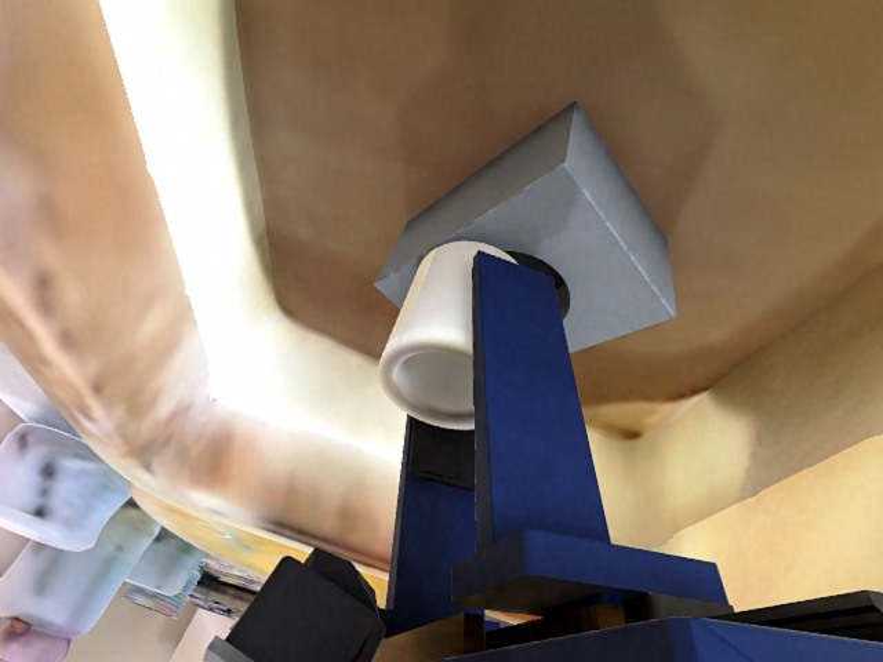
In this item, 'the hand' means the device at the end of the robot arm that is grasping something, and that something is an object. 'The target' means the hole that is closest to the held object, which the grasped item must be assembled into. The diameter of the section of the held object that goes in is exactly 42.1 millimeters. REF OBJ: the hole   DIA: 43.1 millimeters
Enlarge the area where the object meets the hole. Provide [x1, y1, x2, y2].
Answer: [290, 180, 610, 500]
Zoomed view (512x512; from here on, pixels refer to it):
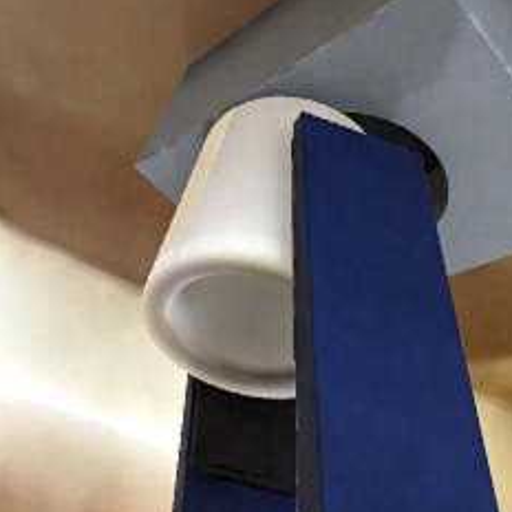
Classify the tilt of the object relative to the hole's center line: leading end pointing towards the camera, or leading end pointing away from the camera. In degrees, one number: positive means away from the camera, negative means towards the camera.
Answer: +2
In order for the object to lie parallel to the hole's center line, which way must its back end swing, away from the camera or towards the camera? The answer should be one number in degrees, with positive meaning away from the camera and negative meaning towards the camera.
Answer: +2
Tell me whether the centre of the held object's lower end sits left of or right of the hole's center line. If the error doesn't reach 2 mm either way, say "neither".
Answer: Left
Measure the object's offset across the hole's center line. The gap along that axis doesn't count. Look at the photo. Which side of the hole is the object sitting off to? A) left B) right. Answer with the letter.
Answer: A
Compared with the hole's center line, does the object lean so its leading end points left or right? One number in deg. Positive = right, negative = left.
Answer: -2
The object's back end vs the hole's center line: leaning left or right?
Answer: Right
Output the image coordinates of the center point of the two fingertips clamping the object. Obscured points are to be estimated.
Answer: [299, 222]
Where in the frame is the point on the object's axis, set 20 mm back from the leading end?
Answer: [275, 231]
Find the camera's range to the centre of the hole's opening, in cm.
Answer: 17.4 cm
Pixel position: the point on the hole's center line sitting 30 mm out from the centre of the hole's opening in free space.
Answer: [329, 286]
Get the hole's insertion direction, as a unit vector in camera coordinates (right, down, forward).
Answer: [0.25, -0.71, 0.66]
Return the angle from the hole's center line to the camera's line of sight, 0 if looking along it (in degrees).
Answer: 43
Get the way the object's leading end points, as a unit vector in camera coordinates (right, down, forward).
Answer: [0.22, -0.70, 0.69]
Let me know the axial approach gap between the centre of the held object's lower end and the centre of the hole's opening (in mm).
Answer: 1.0
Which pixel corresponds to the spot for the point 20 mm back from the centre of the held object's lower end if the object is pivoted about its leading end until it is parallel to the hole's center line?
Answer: [272, 232]
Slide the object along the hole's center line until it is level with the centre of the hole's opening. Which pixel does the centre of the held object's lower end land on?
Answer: [292, 168]
